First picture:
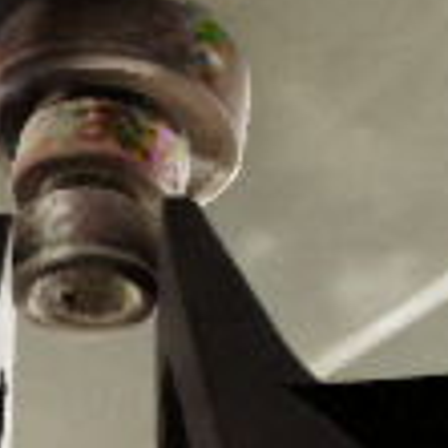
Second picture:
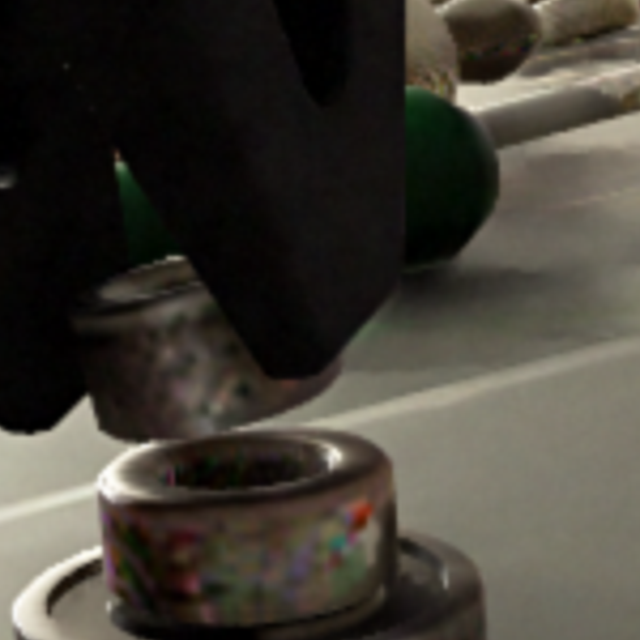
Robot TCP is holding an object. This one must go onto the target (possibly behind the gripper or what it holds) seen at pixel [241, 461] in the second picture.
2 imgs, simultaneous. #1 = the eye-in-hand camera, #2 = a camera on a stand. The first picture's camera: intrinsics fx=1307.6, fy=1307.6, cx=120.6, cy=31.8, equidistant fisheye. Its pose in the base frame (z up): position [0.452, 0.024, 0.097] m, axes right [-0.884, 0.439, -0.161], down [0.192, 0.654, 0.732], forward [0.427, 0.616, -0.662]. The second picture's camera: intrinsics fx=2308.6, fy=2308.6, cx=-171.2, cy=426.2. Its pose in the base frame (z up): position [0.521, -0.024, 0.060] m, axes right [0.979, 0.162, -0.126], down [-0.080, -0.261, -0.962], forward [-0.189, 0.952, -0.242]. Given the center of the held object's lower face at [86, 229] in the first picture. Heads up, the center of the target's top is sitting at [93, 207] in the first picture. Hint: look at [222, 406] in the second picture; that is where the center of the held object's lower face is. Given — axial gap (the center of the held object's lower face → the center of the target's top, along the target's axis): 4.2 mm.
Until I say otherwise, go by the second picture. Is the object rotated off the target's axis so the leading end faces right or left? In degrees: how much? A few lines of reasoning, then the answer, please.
Leading end at [222, 406]
10 mm back along its center line: [182, 255]
If it were straight, that would be at [208, 251]
The difference has a component of 25.9 px left
At about 16.22 px/mm, that's 25.9 / 16.22 = 1.6 mm
Its rear end leans asin(1.6 / 10) = 9° that way, so its leading end points right
Final answer: 9° right
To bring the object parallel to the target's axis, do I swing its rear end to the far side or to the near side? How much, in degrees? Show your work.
If it were straight, the object would be seen about 75° from end-on
It's seen about 78° from end-on
Its rear end leans 78 - 75 = 3° to the far side, so its leading end points to the near side
Final answer: 3° to the near side
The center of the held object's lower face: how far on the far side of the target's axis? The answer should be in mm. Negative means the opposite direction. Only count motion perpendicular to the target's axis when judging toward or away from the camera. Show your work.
The second picture: leading end at [222, 406], target at [241, 461]
The first picture: leading end at [86, 229], target at [93, 207]
Let g be the gap along the axis, d the offset away from the second picture's camera, and s the offset to the right in the second picture
s ≈ -0.9 mm
In the second picture it looks 3.6 mm out along the axis: 0.96 g + 0.27 d = 3.6
In the first picture it looks -0.3 mm across the axis (right is positive): 0.58 d - 0.82 s = -0.3
Solving: g = 4.3 mm, d = -1.8 mm
Final answer: -1.8
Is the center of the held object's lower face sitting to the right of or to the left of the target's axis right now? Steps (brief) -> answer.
Leading end at [222, 406], target at [241, 461]
Gap along the axis ≈ 4.2 mm
Pushed straight on, it lands at [227, 470]
Its miss has a component of 14.2 px left
Scale that way ≈ 15.82 px/mm
Offset = 14.2 / 15.82 = 0.9 mm
Final answer: left
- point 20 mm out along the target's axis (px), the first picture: [58, 369]
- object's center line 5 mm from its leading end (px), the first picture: [85, 268]
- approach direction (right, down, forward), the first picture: [0.16, -0.73, 0.66]
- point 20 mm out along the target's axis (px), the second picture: [214, 154]
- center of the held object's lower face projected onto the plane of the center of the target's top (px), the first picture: [93, 197]
